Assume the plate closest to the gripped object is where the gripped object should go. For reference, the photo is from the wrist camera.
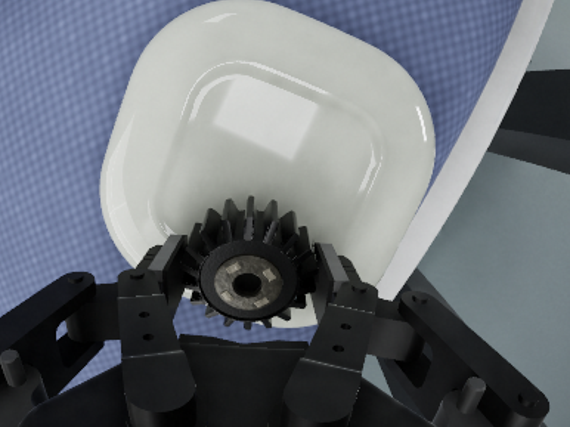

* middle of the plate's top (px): [268, 183]
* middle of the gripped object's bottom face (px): [250, 252]
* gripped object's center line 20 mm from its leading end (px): [248, 281]
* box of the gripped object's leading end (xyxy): [188, 194, 312, 301]
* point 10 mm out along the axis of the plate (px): [269, 188]
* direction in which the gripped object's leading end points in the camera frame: [0.02, -0.45, 0.89]
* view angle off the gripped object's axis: 32°
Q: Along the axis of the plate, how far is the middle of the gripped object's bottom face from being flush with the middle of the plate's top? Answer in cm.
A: Unclear from nearly end-on: roughly 0.00 to 1.50 cm. A side view would settle it.
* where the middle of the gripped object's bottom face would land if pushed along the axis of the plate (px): [250, 248]
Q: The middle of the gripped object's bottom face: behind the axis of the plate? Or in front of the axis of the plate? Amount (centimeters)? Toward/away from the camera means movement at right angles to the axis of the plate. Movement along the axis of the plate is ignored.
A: behind, 2.83 cm
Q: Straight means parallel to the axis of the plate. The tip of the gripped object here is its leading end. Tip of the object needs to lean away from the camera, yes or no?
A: Yes
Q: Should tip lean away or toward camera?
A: away
